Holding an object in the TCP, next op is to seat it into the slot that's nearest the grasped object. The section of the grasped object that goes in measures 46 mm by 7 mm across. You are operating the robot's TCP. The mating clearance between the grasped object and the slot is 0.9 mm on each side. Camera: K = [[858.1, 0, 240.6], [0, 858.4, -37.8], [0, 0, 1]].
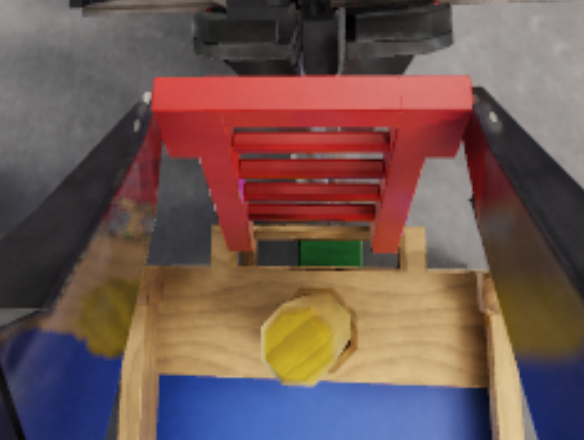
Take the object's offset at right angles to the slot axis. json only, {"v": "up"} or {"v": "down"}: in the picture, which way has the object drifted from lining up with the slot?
{"v": "up"}
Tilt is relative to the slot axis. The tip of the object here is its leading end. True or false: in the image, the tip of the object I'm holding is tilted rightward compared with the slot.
False
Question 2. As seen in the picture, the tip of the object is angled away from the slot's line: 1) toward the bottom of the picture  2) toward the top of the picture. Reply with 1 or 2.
1
